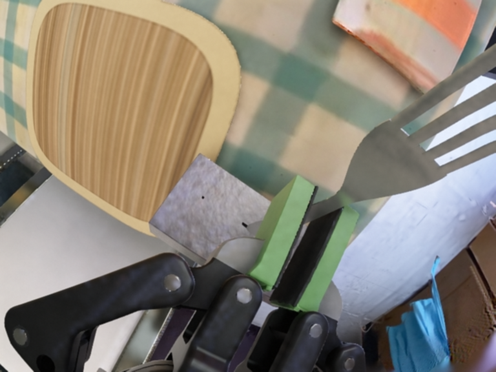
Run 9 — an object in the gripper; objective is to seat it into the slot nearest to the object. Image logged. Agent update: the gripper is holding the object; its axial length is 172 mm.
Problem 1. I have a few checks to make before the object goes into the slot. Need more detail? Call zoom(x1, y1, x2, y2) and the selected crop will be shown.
zoom(210, 190, 310, 290)
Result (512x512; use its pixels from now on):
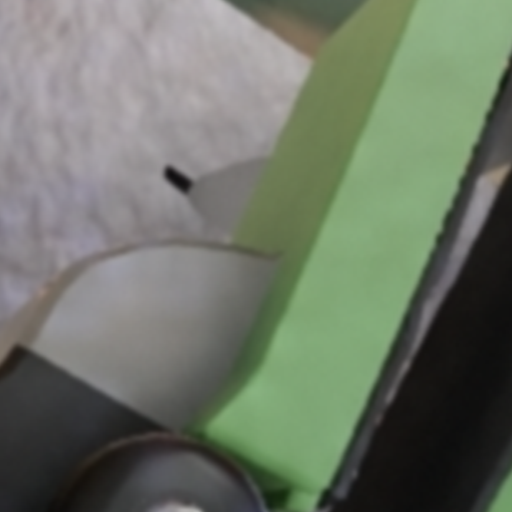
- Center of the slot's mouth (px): (212, 203)
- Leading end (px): (218, 226)
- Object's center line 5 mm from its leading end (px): (228, 221)
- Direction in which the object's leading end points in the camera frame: [-0.26, 0.30, 0.92]
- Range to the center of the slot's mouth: 18.1 cm
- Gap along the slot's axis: 3.1 mm
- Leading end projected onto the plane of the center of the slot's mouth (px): (210, 229)
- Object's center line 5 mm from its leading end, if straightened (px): (231, 221)
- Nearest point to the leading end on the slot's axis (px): (220, 200)

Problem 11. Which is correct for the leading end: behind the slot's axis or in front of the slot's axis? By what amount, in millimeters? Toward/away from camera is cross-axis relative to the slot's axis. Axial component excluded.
1.8 mm in front

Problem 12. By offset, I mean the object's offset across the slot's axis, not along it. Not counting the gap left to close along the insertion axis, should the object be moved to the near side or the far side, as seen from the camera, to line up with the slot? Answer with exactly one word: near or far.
far

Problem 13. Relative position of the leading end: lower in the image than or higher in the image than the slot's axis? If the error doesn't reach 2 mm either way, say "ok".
Lower
